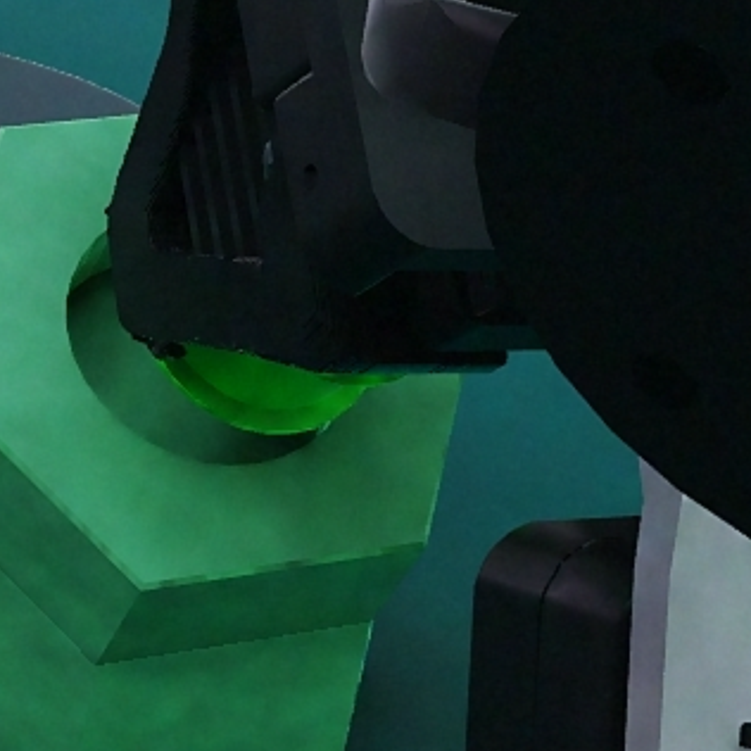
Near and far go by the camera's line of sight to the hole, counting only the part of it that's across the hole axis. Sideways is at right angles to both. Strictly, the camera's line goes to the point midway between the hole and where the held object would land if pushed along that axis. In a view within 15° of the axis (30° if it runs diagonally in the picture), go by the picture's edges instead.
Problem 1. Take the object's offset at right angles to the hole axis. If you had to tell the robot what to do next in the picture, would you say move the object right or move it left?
I'd say move it left.

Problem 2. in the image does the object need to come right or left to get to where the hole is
left

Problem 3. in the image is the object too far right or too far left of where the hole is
too far right

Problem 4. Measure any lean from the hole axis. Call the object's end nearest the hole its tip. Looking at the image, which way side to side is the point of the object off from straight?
Left

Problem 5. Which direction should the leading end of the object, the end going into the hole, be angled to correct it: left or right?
right

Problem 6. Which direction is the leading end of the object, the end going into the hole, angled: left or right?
left

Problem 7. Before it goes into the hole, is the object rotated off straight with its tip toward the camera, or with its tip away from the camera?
It's rotated with its tip away from the camera.

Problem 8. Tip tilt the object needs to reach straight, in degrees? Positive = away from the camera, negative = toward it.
-1.7°

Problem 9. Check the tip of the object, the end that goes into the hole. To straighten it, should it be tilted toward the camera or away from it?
Toward the camera

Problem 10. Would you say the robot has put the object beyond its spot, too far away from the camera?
Yes

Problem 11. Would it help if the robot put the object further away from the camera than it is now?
No
